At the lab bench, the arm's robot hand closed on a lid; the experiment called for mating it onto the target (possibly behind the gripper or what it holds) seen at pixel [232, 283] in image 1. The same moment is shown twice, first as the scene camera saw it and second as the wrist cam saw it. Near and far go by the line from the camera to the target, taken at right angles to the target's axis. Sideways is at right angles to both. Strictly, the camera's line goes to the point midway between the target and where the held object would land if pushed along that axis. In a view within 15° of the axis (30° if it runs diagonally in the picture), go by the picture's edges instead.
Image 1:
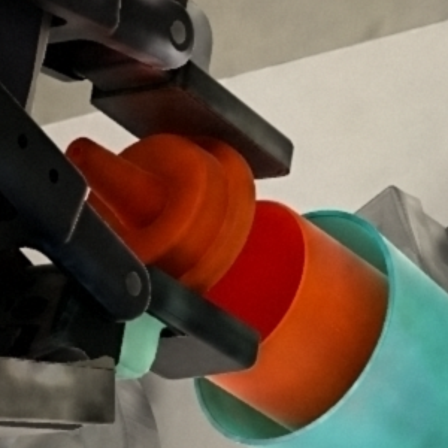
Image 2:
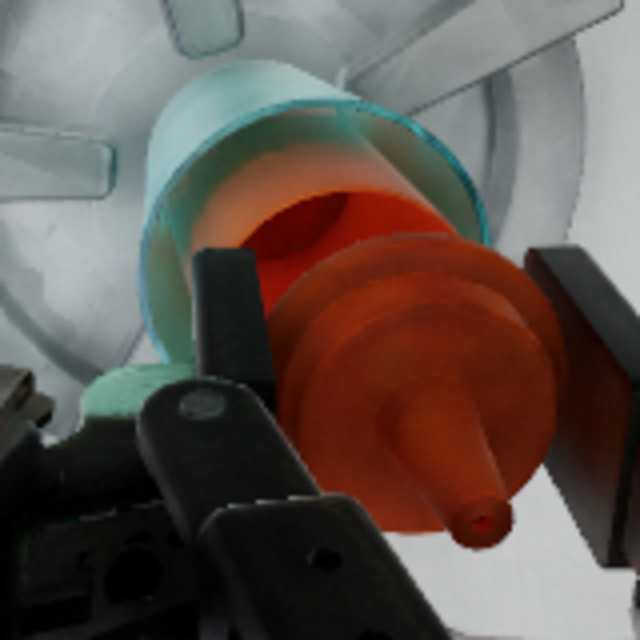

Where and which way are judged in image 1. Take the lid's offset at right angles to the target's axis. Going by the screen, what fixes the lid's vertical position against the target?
Bring it lower
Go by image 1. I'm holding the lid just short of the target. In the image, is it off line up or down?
up
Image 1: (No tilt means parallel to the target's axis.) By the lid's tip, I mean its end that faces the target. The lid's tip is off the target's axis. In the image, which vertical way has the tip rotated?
Down
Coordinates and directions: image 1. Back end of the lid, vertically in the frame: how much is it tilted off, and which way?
3.5°, up
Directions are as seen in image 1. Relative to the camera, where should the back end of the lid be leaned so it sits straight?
Away from the camera
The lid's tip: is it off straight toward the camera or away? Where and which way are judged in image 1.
Away, by 3.4°.
